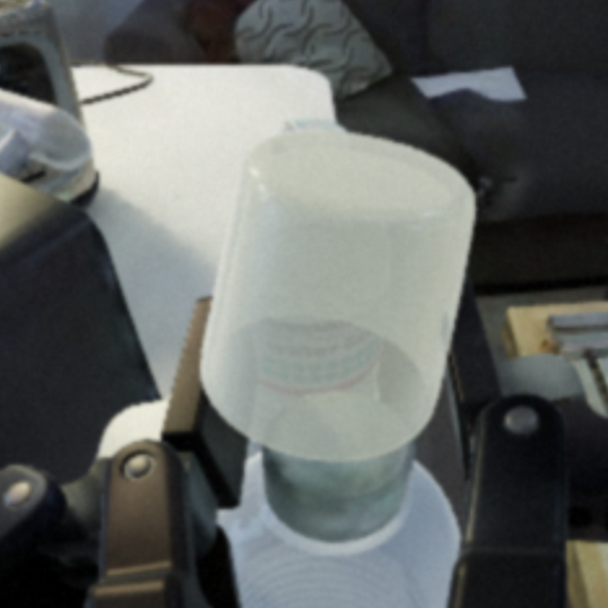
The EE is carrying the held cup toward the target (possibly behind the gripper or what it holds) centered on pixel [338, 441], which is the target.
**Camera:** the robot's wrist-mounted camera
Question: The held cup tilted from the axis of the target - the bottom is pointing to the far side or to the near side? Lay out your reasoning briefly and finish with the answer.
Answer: If it were straight, the held cup would be seen about 42° from end-on
It's seen about 51° from end-on
Its top leans 51 - 42 = 9° to the far side, so its bottom points to the near side
=> near side
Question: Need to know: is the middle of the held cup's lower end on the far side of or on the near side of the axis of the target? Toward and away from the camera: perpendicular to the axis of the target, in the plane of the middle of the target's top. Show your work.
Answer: Bottom at (319, 377), target at (338, 441)
Gap along the axis ≈ 13.0 mm
Pushed straight on, it lands at (317, 424)
Its miss has a component of 16.4 px to the far side
Scale that way ≈ 4.31 px/mm
Offset = 16.4 / 4.31 = 3.8 mm
=> far side
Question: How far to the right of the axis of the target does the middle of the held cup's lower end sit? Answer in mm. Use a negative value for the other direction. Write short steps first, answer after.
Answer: Bottom at (319, 377), target at (338, 441)
Gap along the axis ≈ 13.0 mm
Pushed straight on, it lands at (317, 424)
Its miss has a component of 22.1 px left
Scale that way ≈ 5.65 px/mm
Offset = 22.1 / 5.65 = 3.9 mm
=> -3.9
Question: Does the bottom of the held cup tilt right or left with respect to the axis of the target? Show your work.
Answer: Bottom at (319, 377)
30 mm back along its center line: (352, 218)
If it were straight, that would be at (324, 231)
The difference has a component of 28.1 px right
At about 7.07 px/mm, that's 28.1 / 7.07 = 4.0 mm
Its top leans asin(4.0 / 30) = 8° that way, so its bottom points left
=> left
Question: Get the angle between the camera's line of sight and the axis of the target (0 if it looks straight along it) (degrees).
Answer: 37
